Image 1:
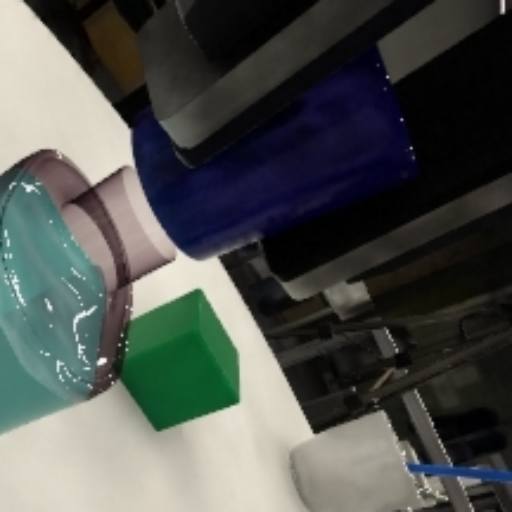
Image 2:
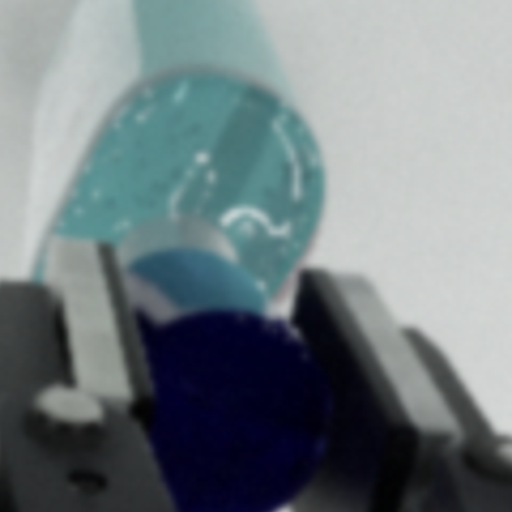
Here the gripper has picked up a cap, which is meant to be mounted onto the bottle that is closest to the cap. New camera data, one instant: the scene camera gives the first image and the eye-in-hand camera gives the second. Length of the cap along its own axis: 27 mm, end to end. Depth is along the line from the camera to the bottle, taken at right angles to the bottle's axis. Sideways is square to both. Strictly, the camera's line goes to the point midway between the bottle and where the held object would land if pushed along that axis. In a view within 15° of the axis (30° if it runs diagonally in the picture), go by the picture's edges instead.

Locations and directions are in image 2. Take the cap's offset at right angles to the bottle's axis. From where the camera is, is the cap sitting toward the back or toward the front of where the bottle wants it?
back
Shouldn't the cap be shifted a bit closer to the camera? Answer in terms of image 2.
Yes
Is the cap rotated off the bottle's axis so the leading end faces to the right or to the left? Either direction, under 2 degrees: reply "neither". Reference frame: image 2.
left
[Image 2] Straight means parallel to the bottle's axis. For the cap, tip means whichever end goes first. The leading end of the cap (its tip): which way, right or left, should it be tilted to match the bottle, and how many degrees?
Right, 6°
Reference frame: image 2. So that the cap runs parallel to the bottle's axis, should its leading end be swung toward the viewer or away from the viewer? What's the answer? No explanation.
toward
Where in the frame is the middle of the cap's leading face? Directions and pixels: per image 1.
(175, 187)
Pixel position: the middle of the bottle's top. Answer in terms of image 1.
(91, 247)
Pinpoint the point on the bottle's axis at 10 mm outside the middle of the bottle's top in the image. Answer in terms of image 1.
(148, 215)
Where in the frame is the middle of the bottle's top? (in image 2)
(173, 274)
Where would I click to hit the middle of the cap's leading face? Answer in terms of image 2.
(179, 343)
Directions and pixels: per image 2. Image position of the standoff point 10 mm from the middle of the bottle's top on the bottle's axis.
(177, 309)
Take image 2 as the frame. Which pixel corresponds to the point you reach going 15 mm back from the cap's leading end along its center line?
(199, 387)
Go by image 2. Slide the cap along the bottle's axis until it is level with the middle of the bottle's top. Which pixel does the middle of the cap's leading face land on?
(172, 289)
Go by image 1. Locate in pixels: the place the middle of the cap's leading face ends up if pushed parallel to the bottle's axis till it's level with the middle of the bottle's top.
(89, 238)
